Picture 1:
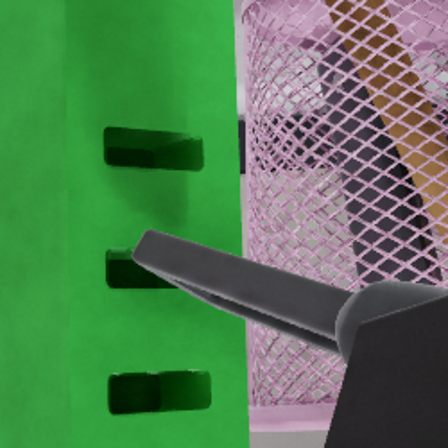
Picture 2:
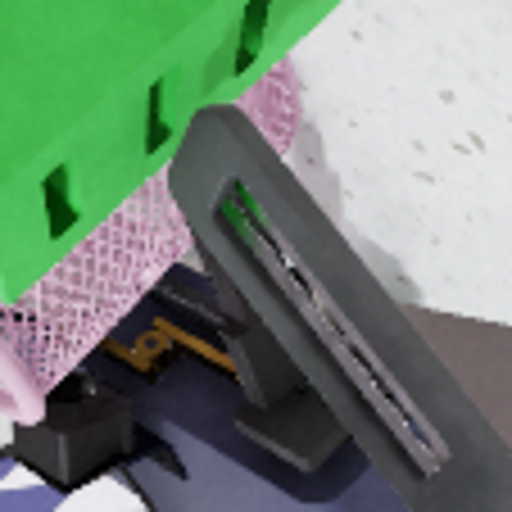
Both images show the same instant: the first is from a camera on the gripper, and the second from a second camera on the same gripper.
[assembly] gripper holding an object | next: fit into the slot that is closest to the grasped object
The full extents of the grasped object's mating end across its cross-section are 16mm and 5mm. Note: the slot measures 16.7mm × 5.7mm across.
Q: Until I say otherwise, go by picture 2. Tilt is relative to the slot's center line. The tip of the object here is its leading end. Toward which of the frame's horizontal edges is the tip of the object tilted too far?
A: Toward the top edge

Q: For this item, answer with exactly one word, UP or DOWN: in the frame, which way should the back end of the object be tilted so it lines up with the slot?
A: UP

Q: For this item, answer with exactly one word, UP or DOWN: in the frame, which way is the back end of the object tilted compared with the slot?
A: DOWN

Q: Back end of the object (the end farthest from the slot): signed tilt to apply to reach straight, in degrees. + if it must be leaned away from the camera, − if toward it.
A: 12.6°

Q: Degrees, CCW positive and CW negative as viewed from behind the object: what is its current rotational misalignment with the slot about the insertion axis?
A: -26.7°

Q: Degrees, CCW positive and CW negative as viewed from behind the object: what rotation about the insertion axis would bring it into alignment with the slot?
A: 26.7°

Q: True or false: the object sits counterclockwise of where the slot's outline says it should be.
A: False.
